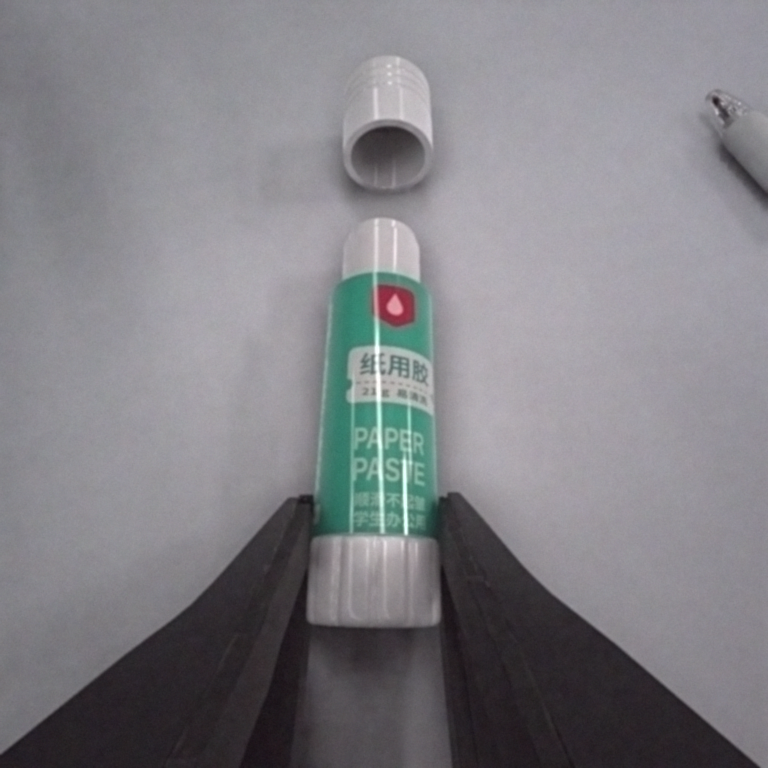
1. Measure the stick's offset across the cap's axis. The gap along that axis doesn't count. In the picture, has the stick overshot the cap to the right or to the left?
It has overshot to the left.
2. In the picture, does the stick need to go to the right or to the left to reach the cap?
It needs to go to the right.
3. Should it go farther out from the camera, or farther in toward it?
Farther in toward the camera, 2 mm.
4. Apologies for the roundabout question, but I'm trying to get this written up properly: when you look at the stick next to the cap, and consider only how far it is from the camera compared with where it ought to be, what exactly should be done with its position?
Move it closer to the camera
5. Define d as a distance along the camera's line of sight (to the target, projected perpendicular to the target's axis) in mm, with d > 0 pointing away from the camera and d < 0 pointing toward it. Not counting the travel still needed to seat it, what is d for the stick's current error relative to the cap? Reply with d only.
2
